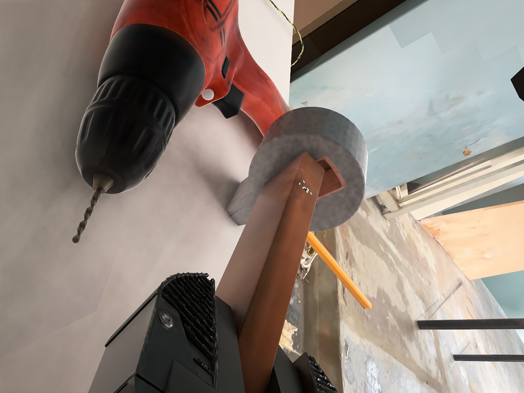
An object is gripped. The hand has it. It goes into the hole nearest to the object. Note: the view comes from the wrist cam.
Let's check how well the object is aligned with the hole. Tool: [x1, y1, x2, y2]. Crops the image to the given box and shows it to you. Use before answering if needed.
[170, 50, 470, 350]
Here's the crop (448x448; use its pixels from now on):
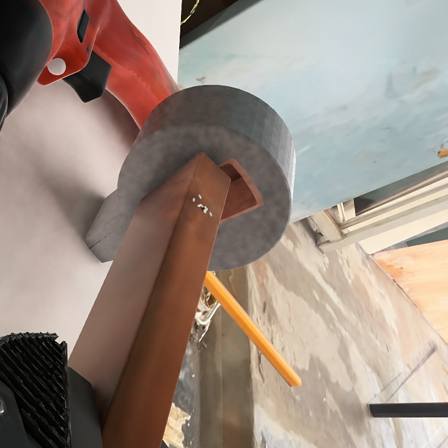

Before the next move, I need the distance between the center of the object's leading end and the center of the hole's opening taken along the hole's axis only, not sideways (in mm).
2.0 mm

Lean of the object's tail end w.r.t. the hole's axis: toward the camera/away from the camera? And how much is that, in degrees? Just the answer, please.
away, 1 degree

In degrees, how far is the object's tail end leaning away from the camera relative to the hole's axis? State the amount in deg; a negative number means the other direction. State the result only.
1

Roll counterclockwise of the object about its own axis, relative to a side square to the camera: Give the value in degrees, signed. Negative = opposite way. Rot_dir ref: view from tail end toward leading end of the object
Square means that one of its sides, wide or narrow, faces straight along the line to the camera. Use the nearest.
-28

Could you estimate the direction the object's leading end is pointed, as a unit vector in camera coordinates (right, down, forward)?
[0.25, -0.57, 0.79]

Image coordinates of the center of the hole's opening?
(201, 203)

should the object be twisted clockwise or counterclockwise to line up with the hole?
clockwise

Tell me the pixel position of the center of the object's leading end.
(184, 190)

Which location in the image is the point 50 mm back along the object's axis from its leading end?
(158, 260)

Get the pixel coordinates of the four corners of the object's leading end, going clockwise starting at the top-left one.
(139, 200), (202, 150), (232, 179), (168, 226)

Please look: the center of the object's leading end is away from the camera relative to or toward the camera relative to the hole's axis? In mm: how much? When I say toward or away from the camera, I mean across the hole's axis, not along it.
toward, 5.2 mm

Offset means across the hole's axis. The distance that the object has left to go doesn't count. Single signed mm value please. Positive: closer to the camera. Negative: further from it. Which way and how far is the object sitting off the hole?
5.2

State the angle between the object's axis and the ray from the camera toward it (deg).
34 degrees

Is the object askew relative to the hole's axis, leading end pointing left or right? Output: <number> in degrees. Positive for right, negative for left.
1

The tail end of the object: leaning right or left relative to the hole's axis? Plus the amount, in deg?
left, 1 degree

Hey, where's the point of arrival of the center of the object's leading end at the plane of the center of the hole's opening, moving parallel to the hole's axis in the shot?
(185, 187)

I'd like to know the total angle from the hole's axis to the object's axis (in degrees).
1 degree
